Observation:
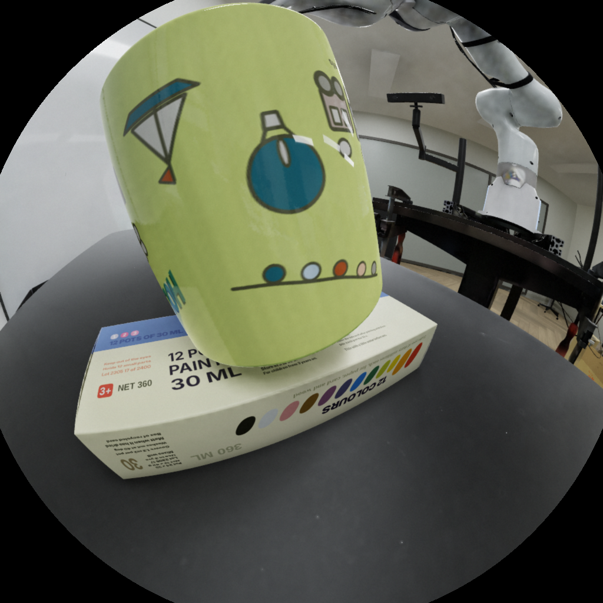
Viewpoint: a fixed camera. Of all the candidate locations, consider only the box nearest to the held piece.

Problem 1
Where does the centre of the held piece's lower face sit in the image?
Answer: (281, 291)
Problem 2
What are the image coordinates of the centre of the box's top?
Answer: (283, 330)
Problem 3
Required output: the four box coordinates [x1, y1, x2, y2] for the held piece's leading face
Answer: [192, 251, 382, 369]
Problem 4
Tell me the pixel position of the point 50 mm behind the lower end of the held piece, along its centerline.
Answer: (244, 177)
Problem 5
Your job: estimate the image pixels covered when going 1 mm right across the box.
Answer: 1.9
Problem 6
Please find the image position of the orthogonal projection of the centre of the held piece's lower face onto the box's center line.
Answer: (286, 286)
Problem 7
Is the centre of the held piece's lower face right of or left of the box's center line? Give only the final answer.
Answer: Left
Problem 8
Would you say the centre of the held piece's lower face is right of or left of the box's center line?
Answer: Left
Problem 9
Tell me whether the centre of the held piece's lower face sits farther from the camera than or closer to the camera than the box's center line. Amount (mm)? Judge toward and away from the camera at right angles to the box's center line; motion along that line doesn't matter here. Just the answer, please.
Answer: Closer, 7 mm
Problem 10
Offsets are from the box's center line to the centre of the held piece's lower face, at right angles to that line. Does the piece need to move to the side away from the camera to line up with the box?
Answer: Yes
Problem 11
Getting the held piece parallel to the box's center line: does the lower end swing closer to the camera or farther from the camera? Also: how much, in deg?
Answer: Closer, 6°
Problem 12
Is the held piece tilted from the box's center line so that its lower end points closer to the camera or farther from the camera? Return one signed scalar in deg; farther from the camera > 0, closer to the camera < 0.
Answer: 6
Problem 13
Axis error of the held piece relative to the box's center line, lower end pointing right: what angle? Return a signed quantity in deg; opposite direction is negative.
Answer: 20
